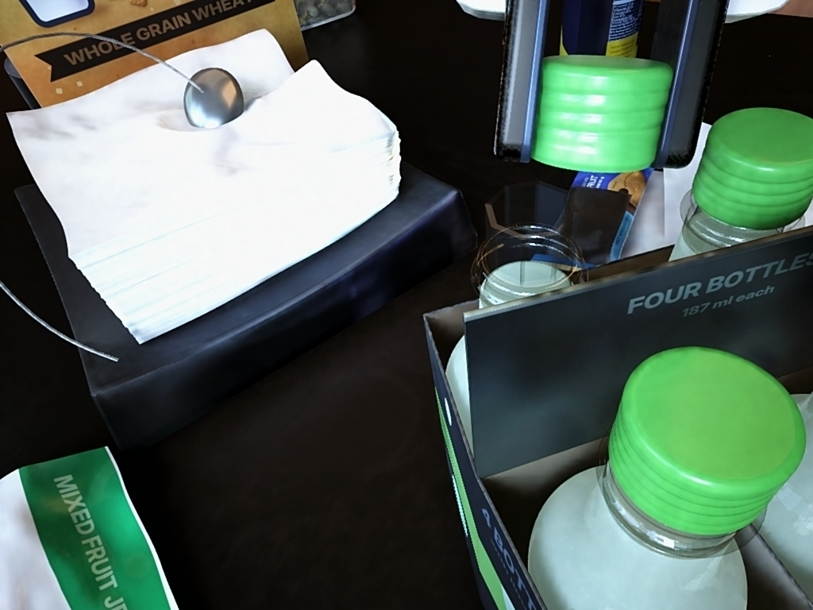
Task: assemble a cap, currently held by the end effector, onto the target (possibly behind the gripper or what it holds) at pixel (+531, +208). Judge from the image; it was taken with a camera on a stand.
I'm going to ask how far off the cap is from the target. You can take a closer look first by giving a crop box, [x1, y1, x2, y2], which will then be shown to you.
[400, 0, 780, 380]
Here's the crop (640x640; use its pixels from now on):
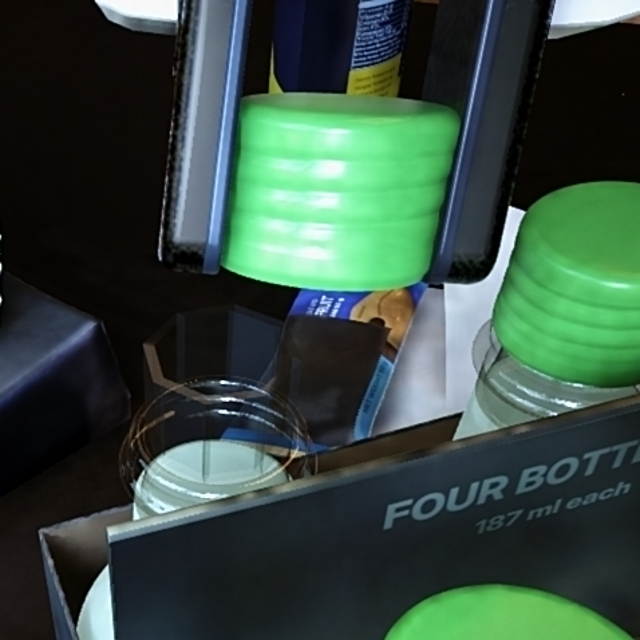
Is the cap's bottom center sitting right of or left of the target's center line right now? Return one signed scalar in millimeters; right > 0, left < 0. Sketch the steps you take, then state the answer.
Bottom at (316, 263), target at (221, 351)
Gap along the axis ≈ 12.0 mm
Pushed straight on, it lands at (306, 342)
Its miss has a component of 84.3 px right
Scale that way ≈ 7.97 px/mm
Offset = 84.3 / 7.97 = 10.6 mm
So: +10.6
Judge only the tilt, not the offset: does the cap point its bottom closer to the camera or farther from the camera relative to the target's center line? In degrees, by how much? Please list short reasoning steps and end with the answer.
If it were straight, the cap would be seen about 56° from end-on
It's seen about 77° from end-on
Its top leans 77 - 56 = 21° farther from the camera, so its bottom points closer to the camera
So: Closer, 21°
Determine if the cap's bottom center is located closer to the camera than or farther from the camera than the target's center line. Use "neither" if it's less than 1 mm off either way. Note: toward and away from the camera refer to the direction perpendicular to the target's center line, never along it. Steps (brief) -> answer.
Bottom at (316, 263), target at (221, 351)
Gap along the axis ≈ 12.0 mm
Pushed straight on, it lands at (306, 342)
Its miss has a component of 12.8 px farther from the camera
Scale that way ≈ 4.95 px/mm
Offset = 12.8 / 4.95 = 2.6 mm
So: Farther
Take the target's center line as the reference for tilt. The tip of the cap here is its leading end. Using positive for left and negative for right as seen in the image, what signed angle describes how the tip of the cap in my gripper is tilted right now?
3°
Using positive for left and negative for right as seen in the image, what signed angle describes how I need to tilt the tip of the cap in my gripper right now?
-3°
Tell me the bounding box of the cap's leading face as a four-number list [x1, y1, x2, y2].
[208, 238, 430, 292]
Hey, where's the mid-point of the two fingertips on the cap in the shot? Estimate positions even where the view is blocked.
(312, 265)
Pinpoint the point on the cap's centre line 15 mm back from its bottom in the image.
(340, 129)
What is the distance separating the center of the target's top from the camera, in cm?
13.0 cm
